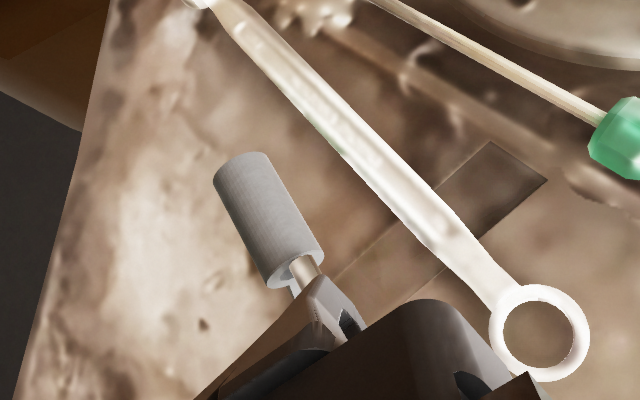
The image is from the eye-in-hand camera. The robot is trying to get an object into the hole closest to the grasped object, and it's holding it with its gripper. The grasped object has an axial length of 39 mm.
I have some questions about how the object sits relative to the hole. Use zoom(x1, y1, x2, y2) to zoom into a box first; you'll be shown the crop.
zoom(240, 190, 340, 290)
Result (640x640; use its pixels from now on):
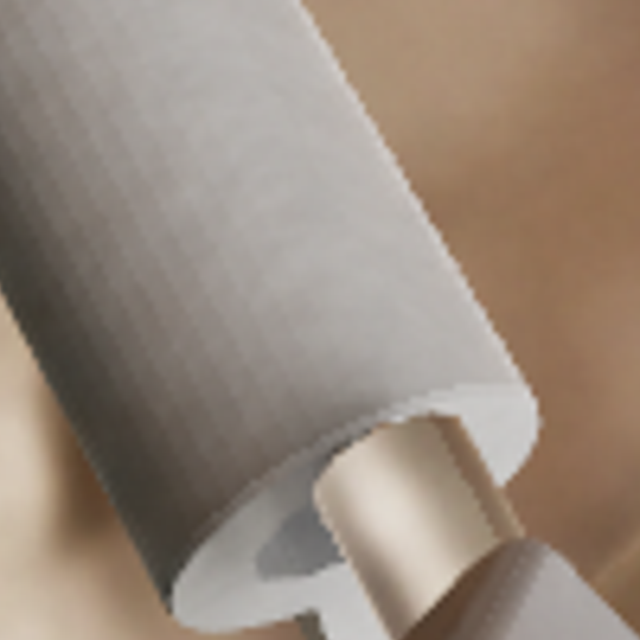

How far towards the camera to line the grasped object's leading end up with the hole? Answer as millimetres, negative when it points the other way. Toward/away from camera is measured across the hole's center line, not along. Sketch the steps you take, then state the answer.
Leading end at (388, 461), hole at (357, 515)
Gap along the axis ≈ 2.8 mm
Pushed straight in, it lands at (360, 412)
Its miss has a component of 88.1 px nearer to the camera
Scale that way ≈ 6.98 px/mm
Offset = 88.1 / 6.98 = 12.6 mm
Final answer: -12.6

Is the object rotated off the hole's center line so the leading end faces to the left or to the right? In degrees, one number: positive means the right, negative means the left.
1

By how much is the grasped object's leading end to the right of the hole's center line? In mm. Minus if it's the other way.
2.5

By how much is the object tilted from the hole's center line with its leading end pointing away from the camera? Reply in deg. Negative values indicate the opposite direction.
4

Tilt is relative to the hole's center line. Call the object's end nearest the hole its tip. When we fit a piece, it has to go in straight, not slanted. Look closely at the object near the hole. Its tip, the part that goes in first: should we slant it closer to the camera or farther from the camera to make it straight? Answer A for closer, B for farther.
A
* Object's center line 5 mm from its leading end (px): (436, 550)
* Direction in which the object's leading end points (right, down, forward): [-0.45, -0.76, 0.46]
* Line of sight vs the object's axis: 67 degrees
